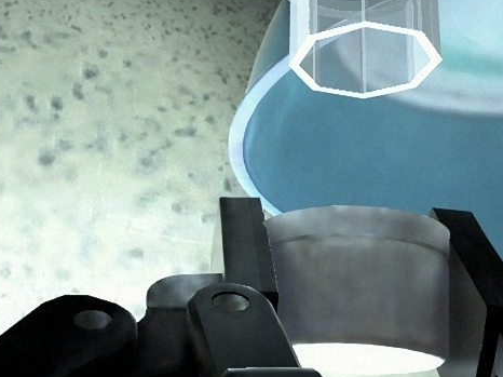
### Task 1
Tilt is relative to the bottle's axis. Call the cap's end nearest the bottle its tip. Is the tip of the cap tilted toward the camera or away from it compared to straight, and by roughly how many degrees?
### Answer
Toward the camera, 7°
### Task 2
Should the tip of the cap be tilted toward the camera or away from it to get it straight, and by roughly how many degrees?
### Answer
Away from the camera, 7°
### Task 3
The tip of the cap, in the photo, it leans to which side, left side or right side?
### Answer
right
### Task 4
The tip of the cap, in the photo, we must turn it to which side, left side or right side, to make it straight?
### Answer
left
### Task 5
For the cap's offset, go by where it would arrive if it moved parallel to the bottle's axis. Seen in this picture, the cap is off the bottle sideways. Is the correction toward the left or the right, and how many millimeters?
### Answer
Toward the right, 3 mm
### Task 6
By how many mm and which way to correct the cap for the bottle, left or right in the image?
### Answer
3 mm right
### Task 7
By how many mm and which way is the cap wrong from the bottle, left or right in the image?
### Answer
3 mm left
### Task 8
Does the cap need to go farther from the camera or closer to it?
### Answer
Closer to the camera, by 1 mm.
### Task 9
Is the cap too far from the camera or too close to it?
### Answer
Too far from the camera, by 1 mm.
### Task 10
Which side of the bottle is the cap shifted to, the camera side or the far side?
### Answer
The far side, 1 mm.
